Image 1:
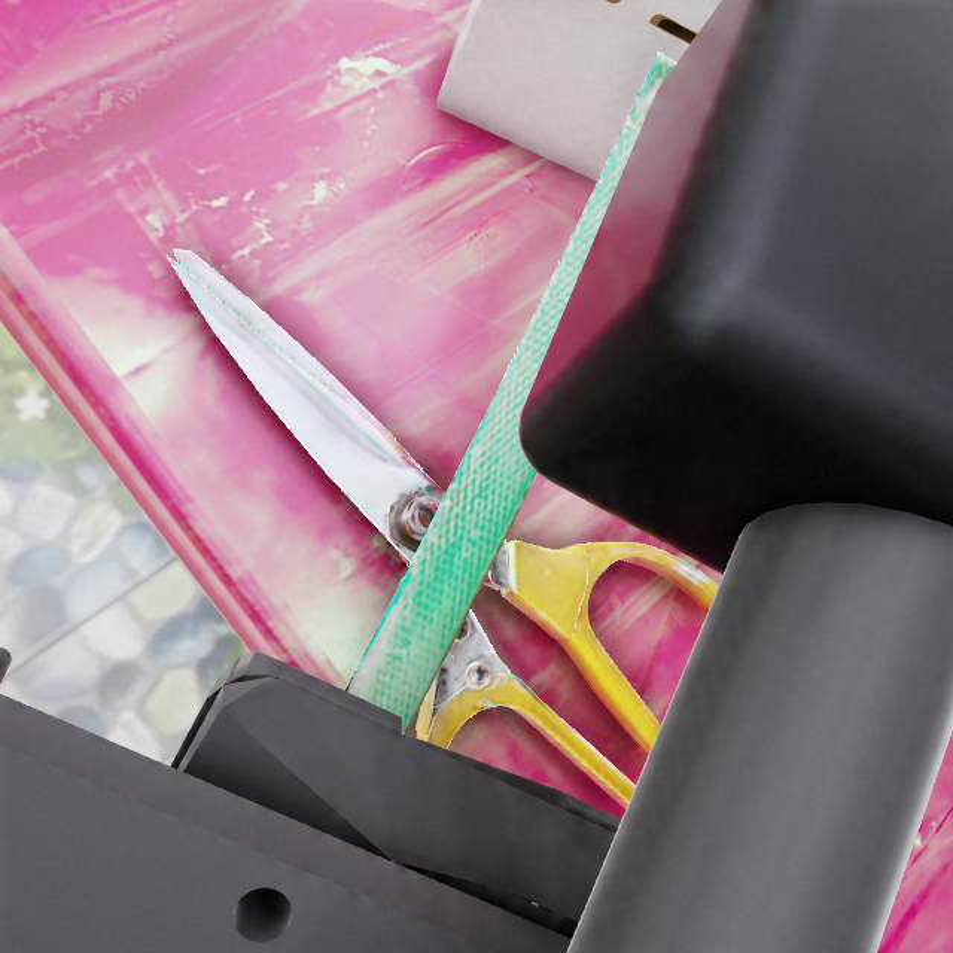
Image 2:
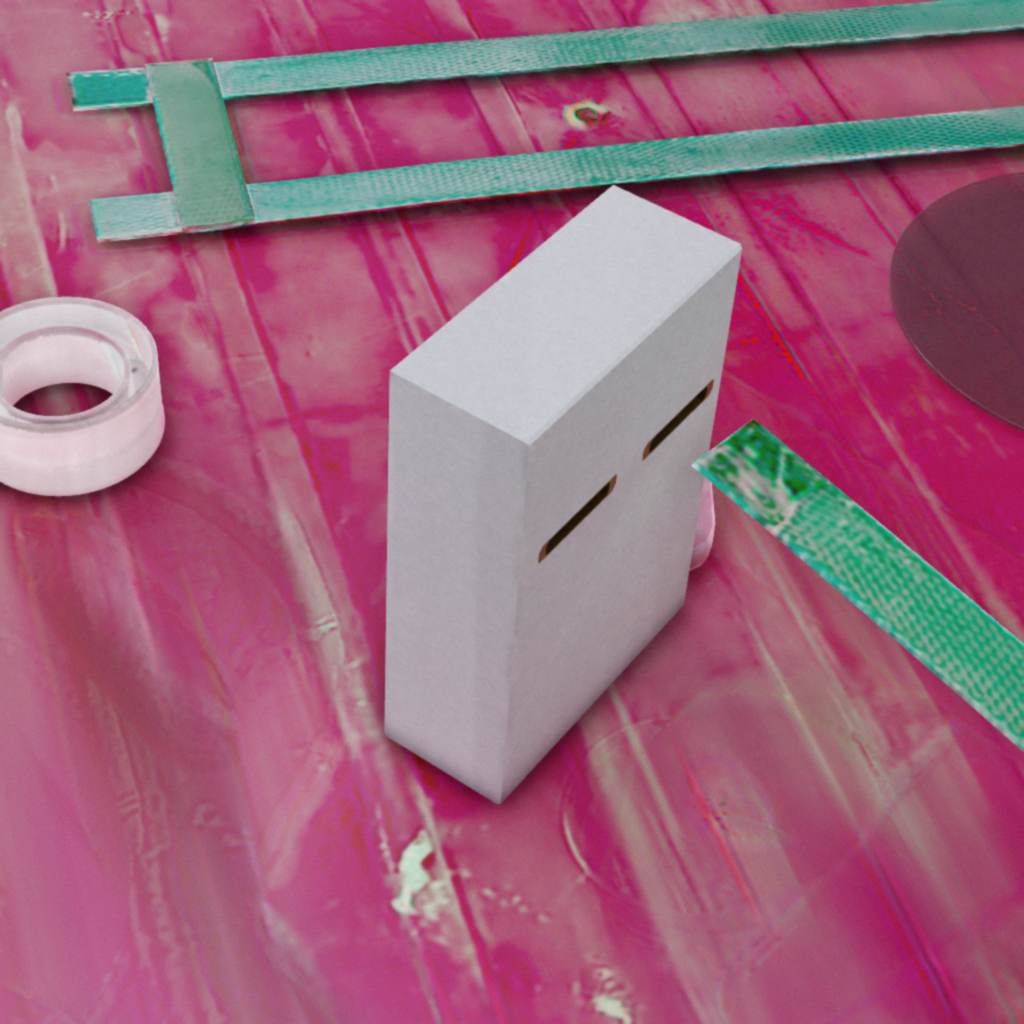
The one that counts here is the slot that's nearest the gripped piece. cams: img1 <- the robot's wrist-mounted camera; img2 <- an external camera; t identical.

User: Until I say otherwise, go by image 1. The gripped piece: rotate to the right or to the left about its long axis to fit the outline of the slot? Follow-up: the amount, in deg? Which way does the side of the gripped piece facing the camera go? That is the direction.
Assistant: 3 degrees right
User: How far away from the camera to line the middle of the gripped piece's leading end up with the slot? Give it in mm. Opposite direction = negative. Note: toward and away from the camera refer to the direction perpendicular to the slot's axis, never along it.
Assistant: 0.0
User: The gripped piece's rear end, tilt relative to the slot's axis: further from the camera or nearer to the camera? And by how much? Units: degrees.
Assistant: 7 degrees further
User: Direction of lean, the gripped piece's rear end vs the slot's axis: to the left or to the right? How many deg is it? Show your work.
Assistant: Leading end at (687, 71)
50 mm back along its center line: (588, 271)
If it were straight, that would be at (640, 271)
The difference has a component of 52.2 px to the left
At about 4.84 px/mm, that's 52.2 / 4.84 = 10.8 mm
Its rear end leans asin(10.8 / 50) = 12° that way, so its leading end points to the right
Answer: 12 degrees left
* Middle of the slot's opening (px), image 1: (694, 39)
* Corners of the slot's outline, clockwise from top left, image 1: (663, 16), (731, 53), (724, 61), (656, 25)
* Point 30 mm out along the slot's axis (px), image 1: (668, 153)
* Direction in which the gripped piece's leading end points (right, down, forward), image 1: [0.44, -0.89, 0.08]
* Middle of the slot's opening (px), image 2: (678, 419)
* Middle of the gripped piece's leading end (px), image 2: (723, 441)
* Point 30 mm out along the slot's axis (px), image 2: (836, 499)
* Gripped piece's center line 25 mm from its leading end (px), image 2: (835, 542)
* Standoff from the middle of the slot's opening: 8.7 mm
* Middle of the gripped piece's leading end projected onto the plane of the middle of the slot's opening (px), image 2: (678, 419)
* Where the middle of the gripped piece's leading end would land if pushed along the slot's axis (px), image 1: (694, 39)
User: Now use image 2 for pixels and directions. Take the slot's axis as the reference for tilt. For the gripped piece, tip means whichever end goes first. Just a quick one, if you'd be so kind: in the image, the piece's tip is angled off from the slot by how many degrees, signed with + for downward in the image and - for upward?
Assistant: -14°
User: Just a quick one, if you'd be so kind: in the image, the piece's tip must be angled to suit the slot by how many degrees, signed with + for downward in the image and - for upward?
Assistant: +14°
